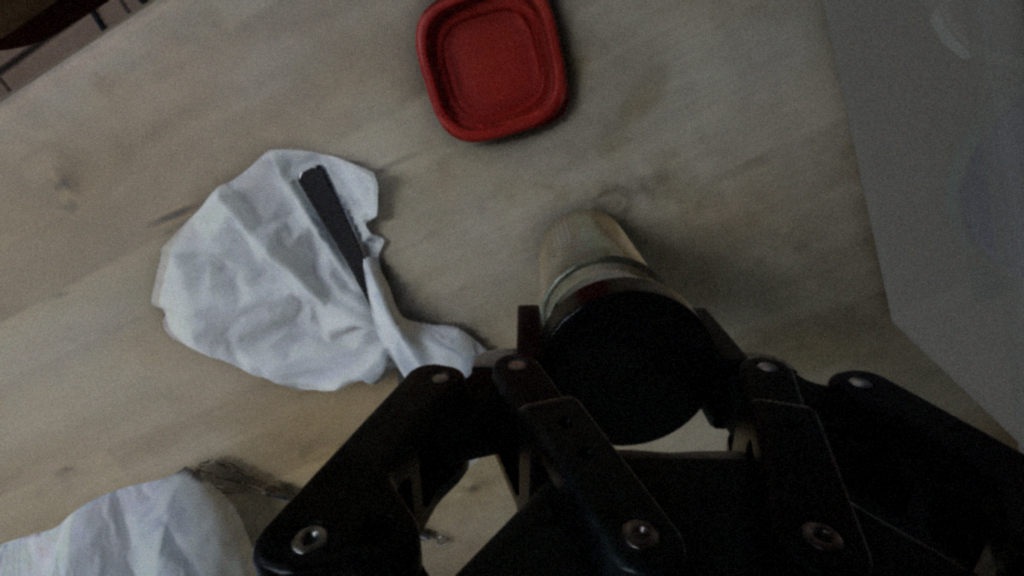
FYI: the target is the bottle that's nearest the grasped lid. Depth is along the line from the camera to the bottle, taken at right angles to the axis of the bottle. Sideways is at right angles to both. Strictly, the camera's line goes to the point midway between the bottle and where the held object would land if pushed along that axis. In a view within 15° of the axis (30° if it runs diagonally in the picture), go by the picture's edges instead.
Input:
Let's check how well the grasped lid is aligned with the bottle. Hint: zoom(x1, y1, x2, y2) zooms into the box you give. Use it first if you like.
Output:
zoom(440, 100, 790, 450)
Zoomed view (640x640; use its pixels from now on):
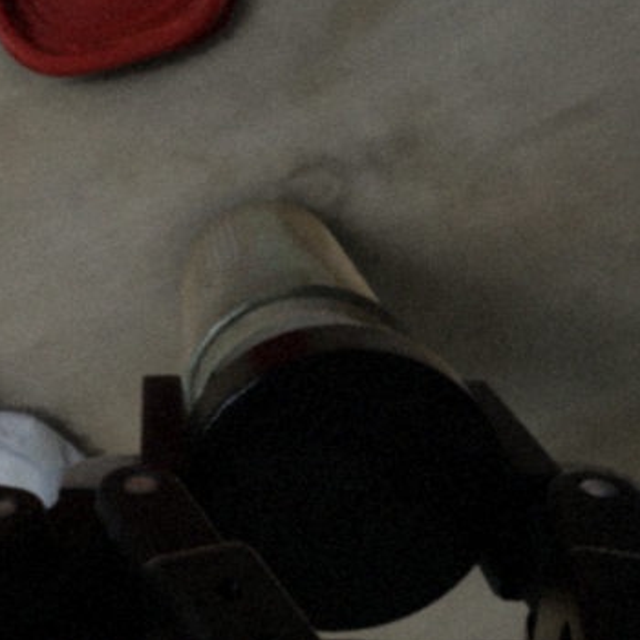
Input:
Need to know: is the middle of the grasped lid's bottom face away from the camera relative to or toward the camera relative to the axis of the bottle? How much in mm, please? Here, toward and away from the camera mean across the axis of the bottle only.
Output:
6.2 mm toward
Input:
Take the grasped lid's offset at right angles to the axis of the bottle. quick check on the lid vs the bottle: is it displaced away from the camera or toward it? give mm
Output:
toward the camera, 6.2 mm
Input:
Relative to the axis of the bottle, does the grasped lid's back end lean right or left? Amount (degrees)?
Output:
0 degrees
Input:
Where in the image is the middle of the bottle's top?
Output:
(311, 424)
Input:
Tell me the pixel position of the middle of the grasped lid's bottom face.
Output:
(329, 465)
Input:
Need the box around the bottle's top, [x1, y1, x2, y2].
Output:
[196, 315, 427, 523]
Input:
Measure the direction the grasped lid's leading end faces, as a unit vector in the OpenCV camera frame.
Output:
[0.03, -0.36, 0.93]
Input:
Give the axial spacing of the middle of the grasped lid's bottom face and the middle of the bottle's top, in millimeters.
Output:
28.0
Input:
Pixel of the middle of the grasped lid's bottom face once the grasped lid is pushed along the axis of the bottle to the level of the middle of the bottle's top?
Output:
(304, 396)
